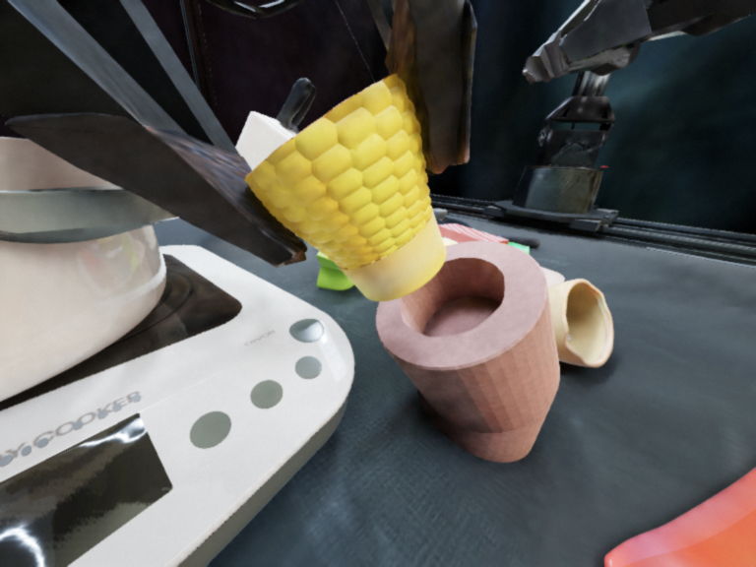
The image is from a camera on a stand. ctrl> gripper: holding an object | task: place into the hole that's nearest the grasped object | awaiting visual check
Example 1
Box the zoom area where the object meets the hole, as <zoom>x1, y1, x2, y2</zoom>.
<zoom>140, 40, 580, 480</zoom>
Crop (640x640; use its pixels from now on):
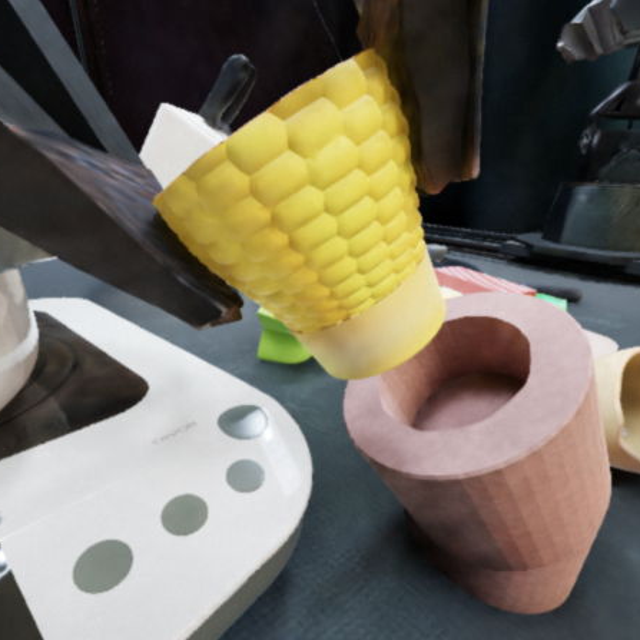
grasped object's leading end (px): [382, 334]
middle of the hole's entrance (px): [448, 367]
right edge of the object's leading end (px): [444, 300]
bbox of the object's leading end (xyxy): [325, 293, 447, 382]
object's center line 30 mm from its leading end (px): [296, 189]
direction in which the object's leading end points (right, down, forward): [0.50, 0.74, 0.46]
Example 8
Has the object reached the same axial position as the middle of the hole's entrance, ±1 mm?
no
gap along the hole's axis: 15.9 mm
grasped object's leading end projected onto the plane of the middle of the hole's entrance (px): [413, 387]
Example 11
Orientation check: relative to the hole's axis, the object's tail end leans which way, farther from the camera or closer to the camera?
farther
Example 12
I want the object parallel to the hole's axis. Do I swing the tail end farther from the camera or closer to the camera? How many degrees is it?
closer, 5°
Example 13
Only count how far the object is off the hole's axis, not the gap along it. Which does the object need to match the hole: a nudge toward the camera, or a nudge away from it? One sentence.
It needs a nudge away from the camera.
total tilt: 6°
